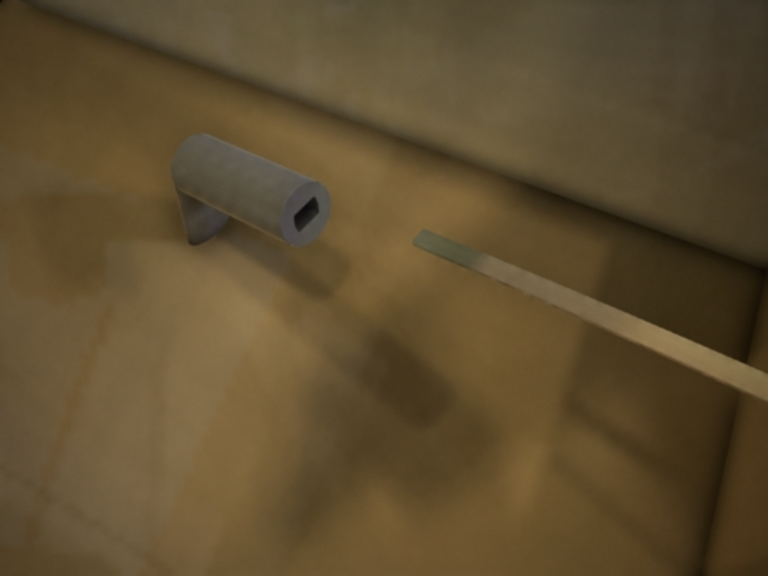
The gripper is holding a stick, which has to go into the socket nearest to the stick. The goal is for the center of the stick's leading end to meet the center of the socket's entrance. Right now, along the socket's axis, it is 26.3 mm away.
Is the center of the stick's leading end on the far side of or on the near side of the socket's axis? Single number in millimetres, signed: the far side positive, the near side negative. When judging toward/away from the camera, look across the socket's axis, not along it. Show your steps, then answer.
Leading end at (418, 236), socket at (306, 214)
Gap along the axis ≈ 26.3 mm
Pushed straight in, it lands at (336, 201)
Its miss has a component of 21.9 px to the far side
Scale that way ≈ 2.72 px/mm
Offset = 21.9 / 2.72 = 8.1 mm
=> 8.1
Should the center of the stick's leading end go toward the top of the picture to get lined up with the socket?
no
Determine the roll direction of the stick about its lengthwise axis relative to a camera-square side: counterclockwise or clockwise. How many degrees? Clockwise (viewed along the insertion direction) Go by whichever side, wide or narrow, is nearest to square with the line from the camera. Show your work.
Across its leading end, its midline runs from (411, 244) to (424, 229)
Square to the camera, that would run from (413, 246) to (422, 227)
So it's rolled about 24° clockwise
=> clockwise, 24 degrees
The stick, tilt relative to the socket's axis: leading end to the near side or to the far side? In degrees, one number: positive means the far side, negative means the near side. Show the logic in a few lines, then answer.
If it were straight, the stick would be seen about 56° from end-on
It's seen about 48° from end-on
Its rear end leans 56 - 48 = 8° to the near side, so its leading end points to the far side
=> 8
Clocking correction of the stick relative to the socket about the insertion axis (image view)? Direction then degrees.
CW 7 deg
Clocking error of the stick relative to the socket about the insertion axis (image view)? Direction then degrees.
CCW 7 deg
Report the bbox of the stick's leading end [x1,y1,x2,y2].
[411, 228, 425, 245]
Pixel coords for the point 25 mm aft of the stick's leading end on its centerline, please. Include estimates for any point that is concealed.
(499, 274)
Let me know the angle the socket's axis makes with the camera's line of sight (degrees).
49 degrees
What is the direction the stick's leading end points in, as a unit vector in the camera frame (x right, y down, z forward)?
[-0.66, -0.35, 0.67]
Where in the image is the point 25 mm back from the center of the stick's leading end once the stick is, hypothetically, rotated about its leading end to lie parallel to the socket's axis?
(507, 276)
